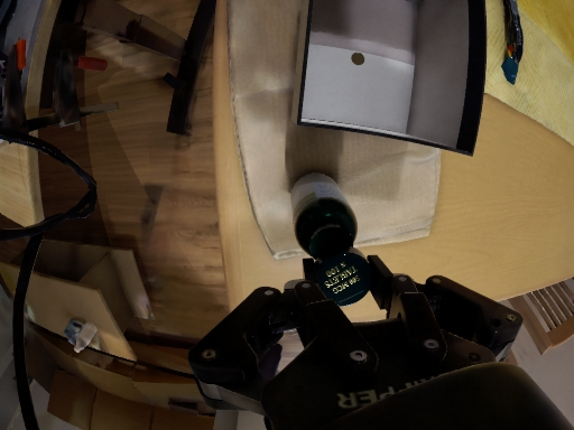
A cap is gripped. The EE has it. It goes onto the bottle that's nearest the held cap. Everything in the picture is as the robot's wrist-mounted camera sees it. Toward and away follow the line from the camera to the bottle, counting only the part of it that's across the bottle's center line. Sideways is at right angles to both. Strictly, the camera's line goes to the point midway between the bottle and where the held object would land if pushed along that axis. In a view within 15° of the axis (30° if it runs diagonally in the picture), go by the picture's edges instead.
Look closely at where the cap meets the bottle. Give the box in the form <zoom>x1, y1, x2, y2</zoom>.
<zoom>270, 200, 390, 320</zoom>
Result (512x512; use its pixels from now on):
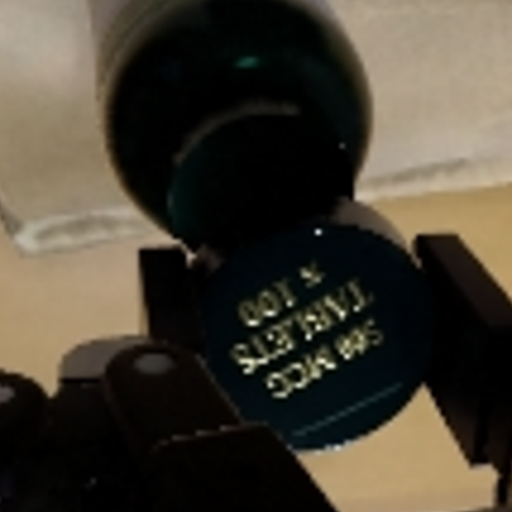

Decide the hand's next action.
Swing the cap's tail end 11.9° farther from the camera, pivoting on its leading end. Shift the cap 16.4 mm closer to the camera. Then slide it straight on.
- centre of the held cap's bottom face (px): x=300, y=306
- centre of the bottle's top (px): x=263, y=197
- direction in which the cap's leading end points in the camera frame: [0.05, -0.22, 0.97]
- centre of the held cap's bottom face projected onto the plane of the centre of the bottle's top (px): x=290, y=274
